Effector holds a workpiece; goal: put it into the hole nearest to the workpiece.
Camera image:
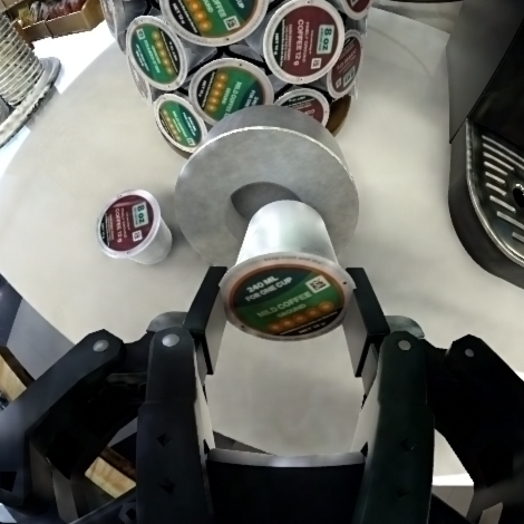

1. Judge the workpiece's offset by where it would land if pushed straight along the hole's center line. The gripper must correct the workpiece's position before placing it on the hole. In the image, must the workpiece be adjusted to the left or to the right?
To the left
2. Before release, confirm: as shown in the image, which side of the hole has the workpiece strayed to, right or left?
Right
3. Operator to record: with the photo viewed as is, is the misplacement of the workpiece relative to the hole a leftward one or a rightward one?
Rightward
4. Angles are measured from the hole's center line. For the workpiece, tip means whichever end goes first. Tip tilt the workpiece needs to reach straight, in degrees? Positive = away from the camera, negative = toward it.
-2°
